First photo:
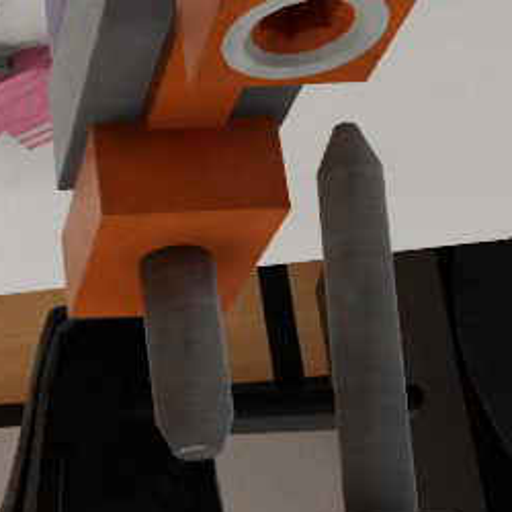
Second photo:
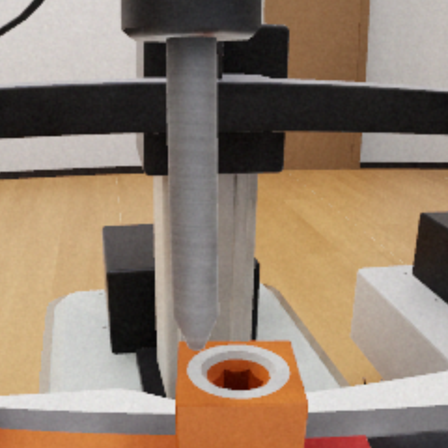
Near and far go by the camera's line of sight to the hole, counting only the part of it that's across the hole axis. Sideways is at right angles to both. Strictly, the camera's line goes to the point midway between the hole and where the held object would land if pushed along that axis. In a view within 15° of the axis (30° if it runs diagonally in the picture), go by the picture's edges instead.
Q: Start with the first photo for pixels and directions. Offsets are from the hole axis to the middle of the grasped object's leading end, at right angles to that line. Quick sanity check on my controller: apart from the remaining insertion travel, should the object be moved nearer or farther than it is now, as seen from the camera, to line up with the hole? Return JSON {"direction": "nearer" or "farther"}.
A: {"direction": "nearer"}

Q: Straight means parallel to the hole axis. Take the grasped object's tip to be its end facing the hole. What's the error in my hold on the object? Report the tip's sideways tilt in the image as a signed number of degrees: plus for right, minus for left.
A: 4°

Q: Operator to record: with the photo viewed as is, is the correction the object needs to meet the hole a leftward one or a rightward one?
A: Leftward
